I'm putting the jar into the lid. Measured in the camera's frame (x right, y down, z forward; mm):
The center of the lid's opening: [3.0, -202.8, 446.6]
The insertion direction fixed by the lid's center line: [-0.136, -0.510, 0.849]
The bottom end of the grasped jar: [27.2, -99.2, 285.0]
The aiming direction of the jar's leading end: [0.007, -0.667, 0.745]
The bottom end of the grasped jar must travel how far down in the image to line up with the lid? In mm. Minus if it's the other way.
-5.6
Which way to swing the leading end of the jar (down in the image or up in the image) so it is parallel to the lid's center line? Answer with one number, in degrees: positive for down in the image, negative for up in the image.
11
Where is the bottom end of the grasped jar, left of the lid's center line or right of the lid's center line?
left
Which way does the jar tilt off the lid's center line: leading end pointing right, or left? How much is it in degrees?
right, 8°
